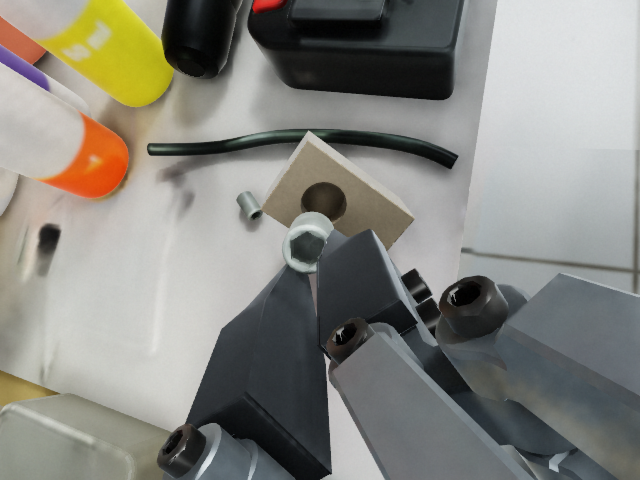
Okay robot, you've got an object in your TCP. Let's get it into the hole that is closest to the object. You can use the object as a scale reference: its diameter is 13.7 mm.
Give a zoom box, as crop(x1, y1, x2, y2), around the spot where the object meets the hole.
crop(240, 150, 370, 280)
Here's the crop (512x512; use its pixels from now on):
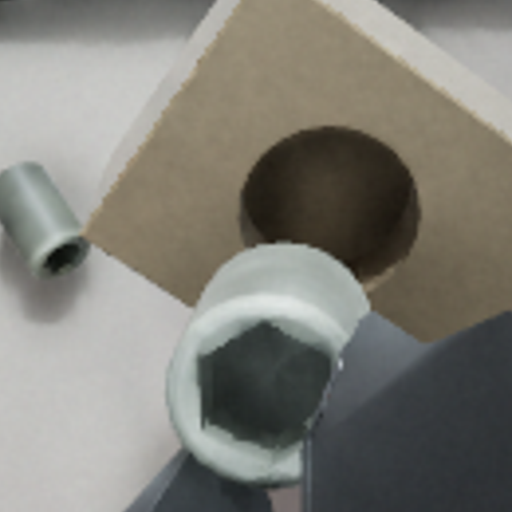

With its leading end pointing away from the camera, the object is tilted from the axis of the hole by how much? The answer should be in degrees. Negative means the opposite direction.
6.4

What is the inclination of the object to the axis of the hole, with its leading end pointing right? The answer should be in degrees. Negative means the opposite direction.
4.1
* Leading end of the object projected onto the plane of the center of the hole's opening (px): [284, 235]
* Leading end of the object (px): [285, 327]

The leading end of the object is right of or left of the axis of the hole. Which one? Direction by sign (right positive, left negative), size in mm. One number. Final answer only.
-4.3
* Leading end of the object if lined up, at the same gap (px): [338, 304]
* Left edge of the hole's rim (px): [238, 220]

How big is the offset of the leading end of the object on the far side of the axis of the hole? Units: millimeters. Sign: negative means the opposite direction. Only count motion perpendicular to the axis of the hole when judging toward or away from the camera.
1.7

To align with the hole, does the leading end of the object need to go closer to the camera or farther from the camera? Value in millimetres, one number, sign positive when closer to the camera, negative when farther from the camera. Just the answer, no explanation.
1.7
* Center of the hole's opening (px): [329, 215]
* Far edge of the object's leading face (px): [289, 410]
